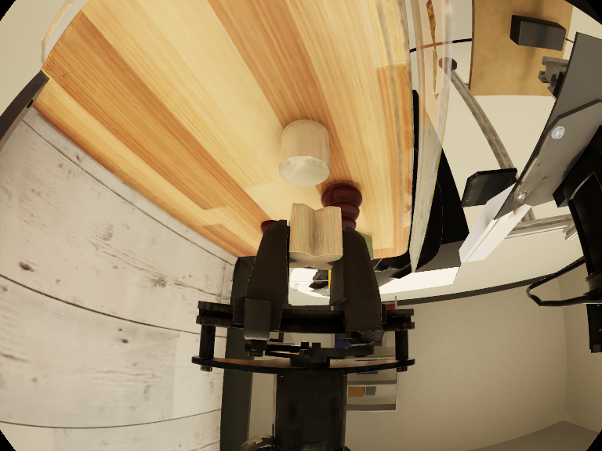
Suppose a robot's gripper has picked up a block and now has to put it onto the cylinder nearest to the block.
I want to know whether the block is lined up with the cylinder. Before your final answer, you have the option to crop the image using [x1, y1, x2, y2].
[190, 90, 390, 290]
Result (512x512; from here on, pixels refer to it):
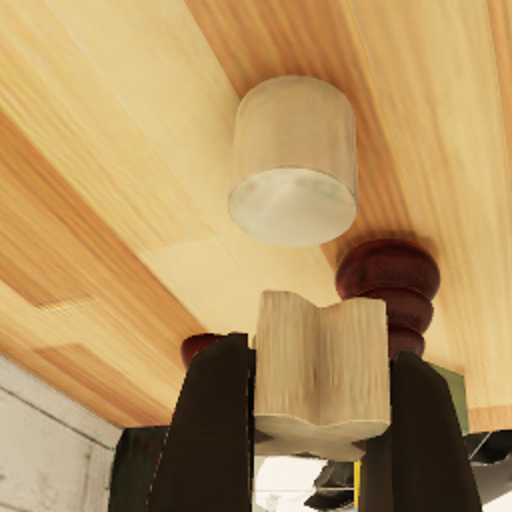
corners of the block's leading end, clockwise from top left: x=260, y=287, x=388, y=299, x=358, y=356, x=250, y=347
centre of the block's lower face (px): x=314, y=325
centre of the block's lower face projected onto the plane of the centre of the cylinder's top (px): x=315, y=221
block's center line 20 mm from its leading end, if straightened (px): x=312, y=418
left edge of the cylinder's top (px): x=226, y=210
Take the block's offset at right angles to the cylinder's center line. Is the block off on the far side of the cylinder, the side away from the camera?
Yes
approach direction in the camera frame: [0.04, -0.89, 0.44]
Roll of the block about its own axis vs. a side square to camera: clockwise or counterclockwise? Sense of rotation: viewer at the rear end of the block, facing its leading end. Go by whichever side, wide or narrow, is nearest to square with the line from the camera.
clockwise
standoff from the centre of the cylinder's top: 26 mm
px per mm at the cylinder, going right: 4.6
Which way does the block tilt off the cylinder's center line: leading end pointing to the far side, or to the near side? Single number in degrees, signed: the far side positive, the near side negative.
-0.3
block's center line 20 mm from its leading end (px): x=313, y=419
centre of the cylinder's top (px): x=292, y=211
